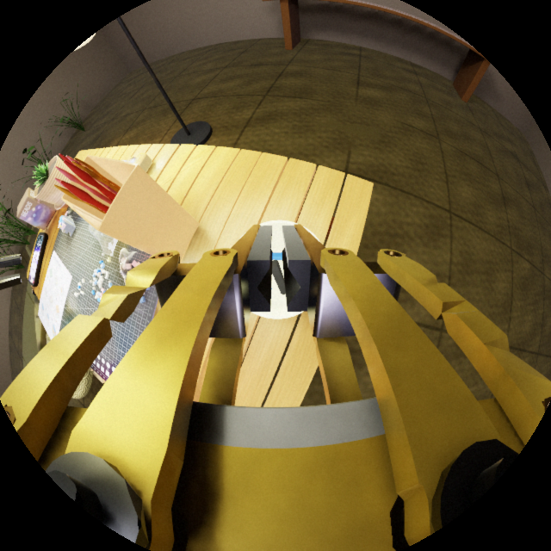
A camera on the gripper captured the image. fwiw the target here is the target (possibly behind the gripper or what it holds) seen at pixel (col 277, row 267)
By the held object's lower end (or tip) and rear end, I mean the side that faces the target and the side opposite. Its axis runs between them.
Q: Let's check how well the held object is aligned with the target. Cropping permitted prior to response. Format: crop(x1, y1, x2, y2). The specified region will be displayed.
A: crop(190, 190, 390, 390)
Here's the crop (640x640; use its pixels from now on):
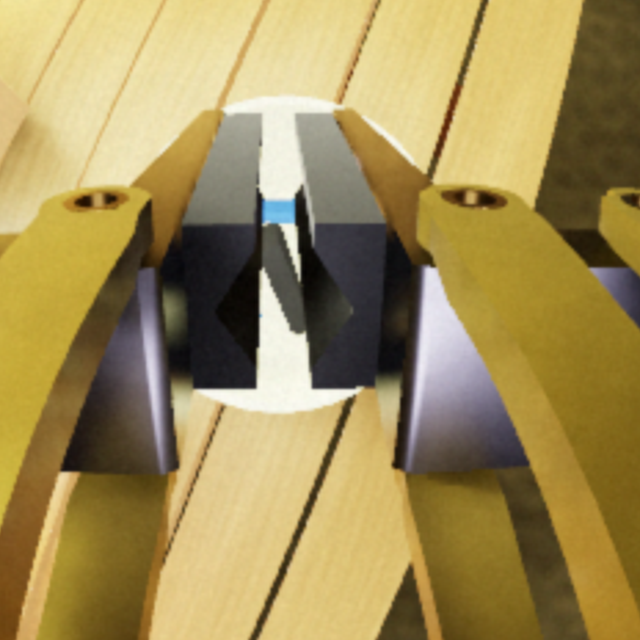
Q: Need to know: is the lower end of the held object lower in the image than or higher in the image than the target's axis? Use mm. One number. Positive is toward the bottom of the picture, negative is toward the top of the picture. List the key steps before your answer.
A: Lower end at (278,213), target at (278,246)
Gap along the axis ≈ 55.8 mm
Pushed straight in, it lands at (297,264)
Its miss has a component of 18.4 px toward the bottom of the picture
Scale that way ≈ 3.38 px/mm
Offset = 18.4 / 3.38 = 5.4 mm
Answer: 5.4
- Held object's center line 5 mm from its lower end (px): (278,207)
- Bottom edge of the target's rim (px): (278,402)
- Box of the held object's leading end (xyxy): [259, 204, 298, 223]
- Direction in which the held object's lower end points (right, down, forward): [0.01, 0.18, 0.98]
